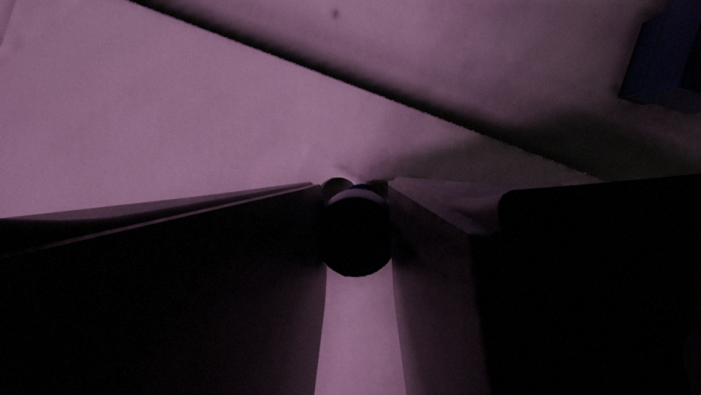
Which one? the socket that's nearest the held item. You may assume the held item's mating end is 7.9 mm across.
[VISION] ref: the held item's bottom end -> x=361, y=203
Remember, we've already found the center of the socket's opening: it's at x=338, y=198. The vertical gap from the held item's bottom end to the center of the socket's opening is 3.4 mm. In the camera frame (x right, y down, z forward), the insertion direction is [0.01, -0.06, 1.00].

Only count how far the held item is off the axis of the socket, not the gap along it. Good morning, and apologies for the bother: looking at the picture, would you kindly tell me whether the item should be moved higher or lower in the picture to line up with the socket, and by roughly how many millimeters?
Higher, by 0.7 mm
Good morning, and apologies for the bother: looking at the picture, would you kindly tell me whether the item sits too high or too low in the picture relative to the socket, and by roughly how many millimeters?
Too low, by 0.7 mm
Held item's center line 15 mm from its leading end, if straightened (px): x=362, y=209
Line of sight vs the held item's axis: 11°
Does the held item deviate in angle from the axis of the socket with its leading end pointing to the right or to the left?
Right
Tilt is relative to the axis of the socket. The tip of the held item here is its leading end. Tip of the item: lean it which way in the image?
Left
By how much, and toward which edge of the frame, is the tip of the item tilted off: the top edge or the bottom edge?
7° toward the top edge
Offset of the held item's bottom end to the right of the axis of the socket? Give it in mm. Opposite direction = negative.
4.7
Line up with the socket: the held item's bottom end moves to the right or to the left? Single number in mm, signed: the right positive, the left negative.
-4.7
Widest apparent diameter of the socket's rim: 43 px
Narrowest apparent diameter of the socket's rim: 42 px
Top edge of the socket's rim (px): x=338, y=177
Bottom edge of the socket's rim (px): x=338, y=220
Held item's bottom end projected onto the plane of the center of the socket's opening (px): x=361, y=202
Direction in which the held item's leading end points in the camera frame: [0.05, -0.17, 0.98]
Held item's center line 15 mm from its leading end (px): x=358, y=219
